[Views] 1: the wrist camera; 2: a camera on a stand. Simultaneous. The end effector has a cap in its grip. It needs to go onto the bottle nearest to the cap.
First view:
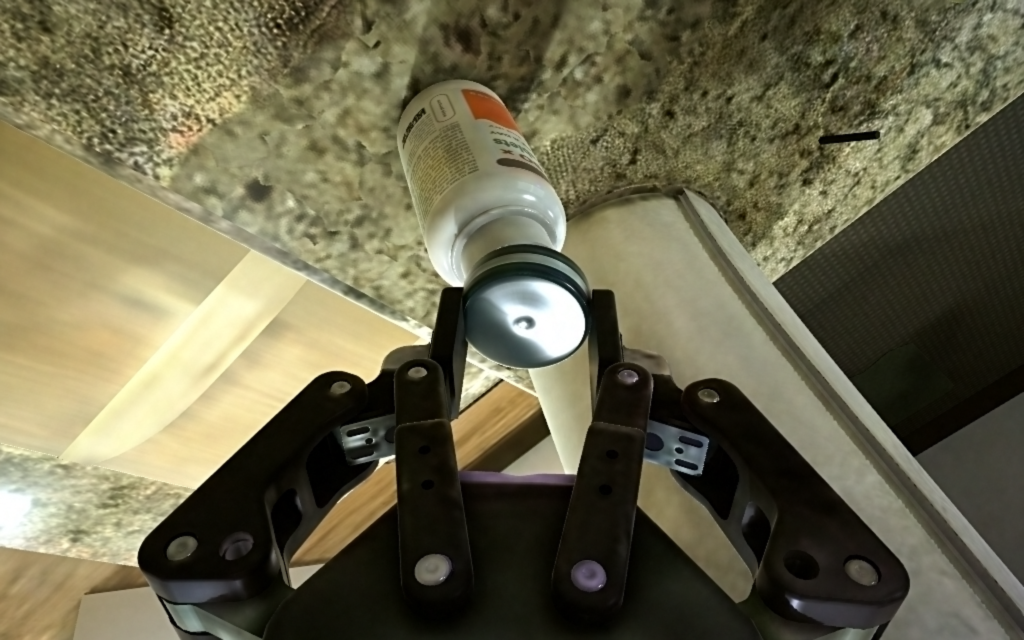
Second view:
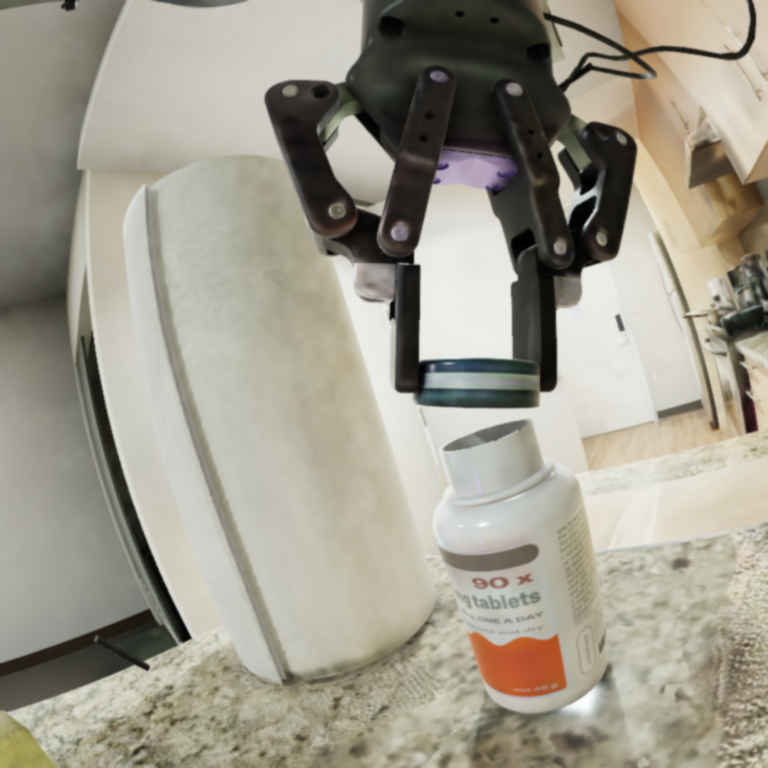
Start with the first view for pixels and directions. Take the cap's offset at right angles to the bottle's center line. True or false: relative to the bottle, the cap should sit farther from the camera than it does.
True
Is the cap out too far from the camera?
No
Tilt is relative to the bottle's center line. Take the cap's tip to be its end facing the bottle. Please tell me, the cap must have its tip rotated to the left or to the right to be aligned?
To the left.
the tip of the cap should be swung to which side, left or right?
left
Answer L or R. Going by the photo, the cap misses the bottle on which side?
R
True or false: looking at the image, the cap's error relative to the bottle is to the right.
True
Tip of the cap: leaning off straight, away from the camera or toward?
Away
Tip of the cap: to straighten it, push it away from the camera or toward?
Toward
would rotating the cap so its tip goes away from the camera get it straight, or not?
no
